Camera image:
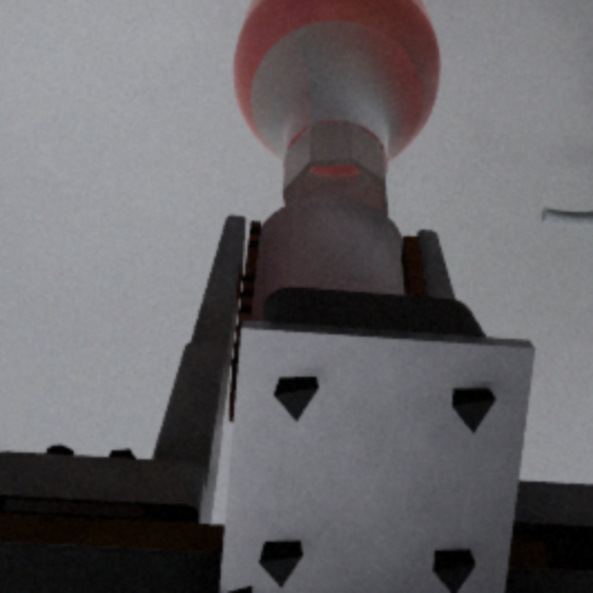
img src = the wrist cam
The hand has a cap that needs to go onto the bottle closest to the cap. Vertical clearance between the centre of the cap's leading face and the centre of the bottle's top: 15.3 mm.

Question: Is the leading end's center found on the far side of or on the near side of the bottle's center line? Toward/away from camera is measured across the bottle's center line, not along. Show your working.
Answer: Leading end at [328, 255], bottle at [336, 204]
Gap along the axis ≈ 15.3 mm
Pushed straight on, it lands at [329, 215]
Its miss has a component of 10.9 px to the far side
Scale that way ≈ 3.82 px/mm
Offset = 10.9 / 3.82 = 2.9 mm
Final answer: far side
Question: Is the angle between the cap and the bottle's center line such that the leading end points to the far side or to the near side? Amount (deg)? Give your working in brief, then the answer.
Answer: Leading end at [328, 255]
10 mm back along its center line: [328, 290]
If it were straight, that would be at [328, 285]
The difference has a component of 5.5 px to the far side
At about 4.12 px/mm, that's 5.5 / 4.12 = 1.3 mm
Its rear end leans asin(1.3 / 10) = 7° that way, so its leading end points to the near side
Final answer: near side, 7°
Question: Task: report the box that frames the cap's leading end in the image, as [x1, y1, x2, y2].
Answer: [252, 196, 404, 308]
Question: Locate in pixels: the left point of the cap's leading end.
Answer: [252, 255]
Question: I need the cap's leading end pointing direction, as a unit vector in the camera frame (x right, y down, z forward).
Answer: [-0.01, -0.56, 0.83]
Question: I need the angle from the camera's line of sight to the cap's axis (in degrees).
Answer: 43°
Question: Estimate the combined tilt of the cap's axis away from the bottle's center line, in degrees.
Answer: 8°
